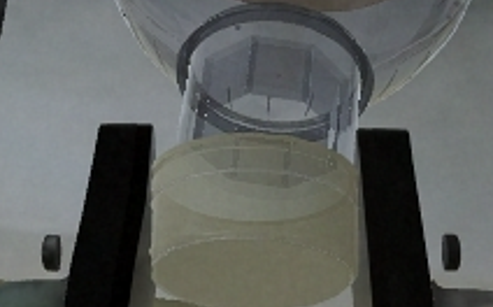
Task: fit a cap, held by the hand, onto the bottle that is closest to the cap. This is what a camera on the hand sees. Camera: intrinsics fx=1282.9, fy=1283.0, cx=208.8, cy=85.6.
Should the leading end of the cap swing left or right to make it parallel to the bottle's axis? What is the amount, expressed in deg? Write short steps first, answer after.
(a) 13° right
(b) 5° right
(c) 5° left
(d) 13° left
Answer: Leading end at (253, 182)
10 mm back along its center line: (252, 253)
If it were straight, that would be at (246, 245)
The difference has a component of 6.9 px right
At about 7.99 px/mm, that's 6.9 / 7.99 = 0.9 mm
Its tail end leans asin(0.9 / 10) = 5° that way, so its leading end points left
=> b

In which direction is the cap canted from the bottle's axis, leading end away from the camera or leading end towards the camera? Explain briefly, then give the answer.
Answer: Leading end at (253, 182)
10 mm back along its center line: (252, 253)
If it were straight, that would be at (246, 245)
The difference has a component of 9.0 px away from the camera
At about 4.53 px/mm, that's 9.0 / 4.53 = 2.0 mm
Its tail end leans asin(2.0 / 10) = 12° that way, so its leading end points towards the camera
=> Towards

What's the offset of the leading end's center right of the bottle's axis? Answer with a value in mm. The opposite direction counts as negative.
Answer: -1.1

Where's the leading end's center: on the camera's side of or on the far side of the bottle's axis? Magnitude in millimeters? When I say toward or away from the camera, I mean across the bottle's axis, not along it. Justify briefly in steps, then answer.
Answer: Leading end at (253, 182), bottle at (267, 139)
Gap along the axis ≈ 10.8 mm
Pushed straight on, it lands at (261, 118)
Its miss has a component of 19.9 px towards the camera
Scale that way ≈ 4.68 px/mm
Offset = 19.9 / 4.68 = 4.3 mm
=> Camera's side, 4.3 mm
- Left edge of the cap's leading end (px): (147, 177)
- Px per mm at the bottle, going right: 7.3
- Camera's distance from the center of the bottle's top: 17.7 cm
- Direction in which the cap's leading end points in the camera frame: [0.04, -0.87, 0.50]
